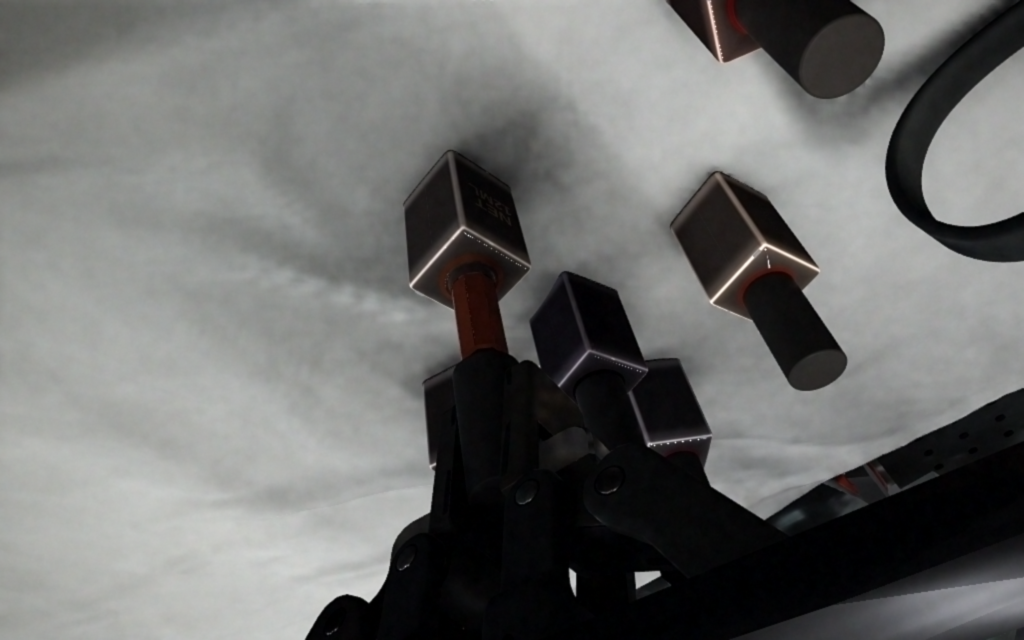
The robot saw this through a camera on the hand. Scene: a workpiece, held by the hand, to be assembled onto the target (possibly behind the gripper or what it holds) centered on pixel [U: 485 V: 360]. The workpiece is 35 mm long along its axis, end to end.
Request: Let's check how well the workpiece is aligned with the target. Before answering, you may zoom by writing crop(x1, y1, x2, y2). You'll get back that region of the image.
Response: crop(390, 270, 570, 450)
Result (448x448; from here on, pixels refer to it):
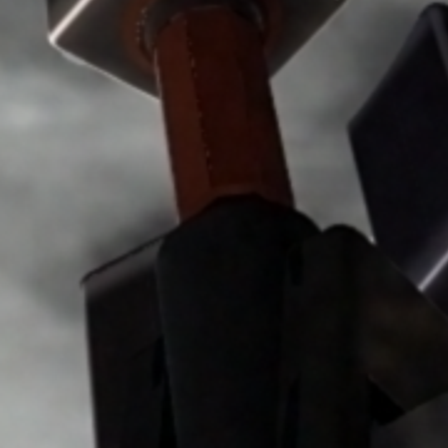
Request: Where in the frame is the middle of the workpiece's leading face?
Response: (240, 256)
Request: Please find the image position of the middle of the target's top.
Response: (237, 225)
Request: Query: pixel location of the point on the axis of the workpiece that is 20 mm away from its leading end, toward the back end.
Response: (268, 422)
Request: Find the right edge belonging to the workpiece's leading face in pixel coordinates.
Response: (325, 241)
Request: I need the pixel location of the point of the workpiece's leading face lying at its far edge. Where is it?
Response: (249, 309)
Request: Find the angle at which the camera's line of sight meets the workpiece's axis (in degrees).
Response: 50 degrees
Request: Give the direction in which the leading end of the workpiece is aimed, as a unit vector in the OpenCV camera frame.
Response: [-0.15, -0.70, 0.70]
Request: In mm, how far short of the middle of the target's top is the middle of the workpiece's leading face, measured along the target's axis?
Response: 7.1 mm
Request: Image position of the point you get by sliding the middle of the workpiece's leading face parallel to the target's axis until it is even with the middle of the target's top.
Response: (231, 206)
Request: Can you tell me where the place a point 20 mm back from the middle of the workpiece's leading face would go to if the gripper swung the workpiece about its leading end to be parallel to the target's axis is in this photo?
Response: (267, 416)
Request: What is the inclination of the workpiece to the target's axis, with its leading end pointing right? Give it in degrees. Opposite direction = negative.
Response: 0
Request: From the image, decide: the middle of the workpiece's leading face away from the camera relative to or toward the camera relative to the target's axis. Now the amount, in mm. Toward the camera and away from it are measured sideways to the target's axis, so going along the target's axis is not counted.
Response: Toward, 2.9 mm
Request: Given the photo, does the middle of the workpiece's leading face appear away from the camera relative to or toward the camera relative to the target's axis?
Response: Toward
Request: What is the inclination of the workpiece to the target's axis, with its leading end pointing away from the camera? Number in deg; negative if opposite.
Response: -3
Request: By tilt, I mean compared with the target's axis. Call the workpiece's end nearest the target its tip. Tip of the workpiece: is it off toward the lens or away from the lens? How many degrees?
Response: Toward the lens, 3°
